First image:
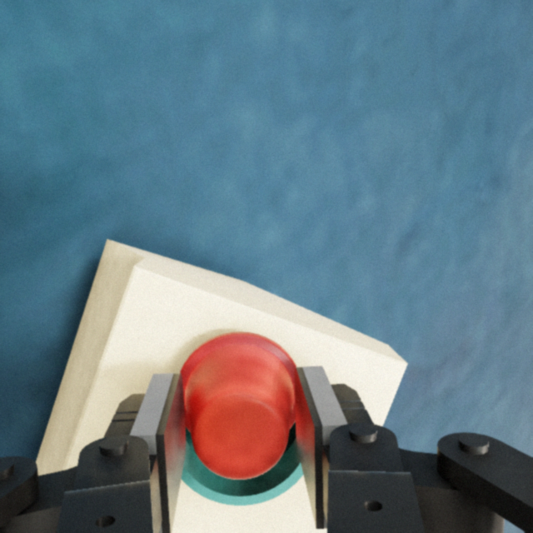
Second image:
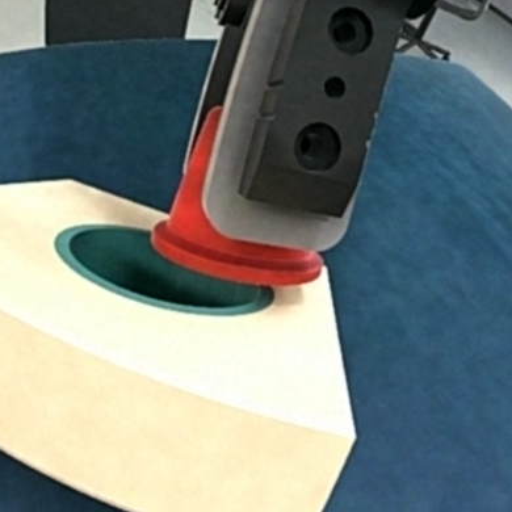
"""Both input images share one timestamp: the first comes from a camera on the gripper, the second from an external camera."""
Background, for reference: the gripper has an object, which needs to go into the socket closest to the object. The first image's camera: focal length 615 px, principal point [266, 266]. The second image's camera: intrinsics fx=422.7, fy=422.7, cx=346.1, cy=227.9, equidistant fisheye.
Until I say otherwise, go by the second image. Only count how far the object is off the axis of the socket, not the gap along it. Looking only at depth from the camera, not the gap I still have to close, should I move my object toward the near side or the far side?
Toward the near side.
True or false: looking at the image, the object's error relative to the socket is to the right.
True
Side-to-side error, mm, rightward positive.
13 mm
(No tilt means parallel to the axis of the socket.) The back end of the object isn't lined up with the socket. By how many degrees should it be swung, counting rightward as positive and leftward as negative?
+5°
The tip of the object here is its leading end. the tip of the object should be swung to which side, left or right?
left
